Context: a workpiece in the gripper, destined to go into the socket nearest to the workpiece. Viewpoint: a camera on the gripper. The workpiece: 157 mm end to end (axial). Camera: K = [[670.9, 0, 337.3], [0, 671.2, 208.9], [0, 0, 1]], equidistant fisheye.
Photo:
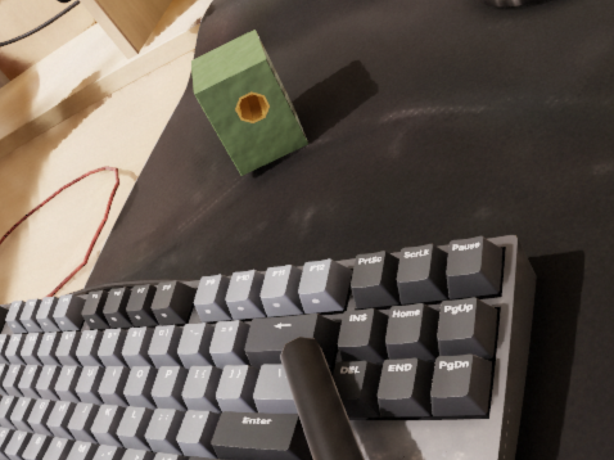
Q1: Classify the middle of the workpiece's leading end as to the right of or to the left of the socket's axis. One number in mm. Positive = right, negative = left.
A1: -7.3

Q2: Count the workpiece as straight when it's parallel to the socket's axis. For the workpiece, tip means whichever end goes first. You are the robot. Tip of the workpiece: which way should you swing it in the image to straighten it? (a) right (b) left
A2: a

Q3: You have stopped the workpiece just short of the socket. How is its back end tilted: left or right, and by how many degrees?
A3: Right, 3°

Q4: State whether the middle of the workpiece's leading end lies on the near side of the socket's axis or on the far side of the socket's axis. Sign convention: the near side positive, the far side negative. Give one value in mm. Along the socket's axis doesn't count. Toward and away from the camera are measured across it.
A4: -4.4
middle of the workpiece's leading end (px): [299, 349]
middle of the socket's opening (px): [252, 107]
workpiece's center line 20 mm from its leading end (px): [314, 391]
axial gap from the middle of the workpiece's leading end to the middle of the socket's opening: 185.6 mm
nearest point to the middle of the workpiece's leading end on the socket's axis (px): [317, 335]
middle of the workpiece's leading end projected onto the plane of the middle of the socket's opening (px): [242, 117]
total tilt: 3°
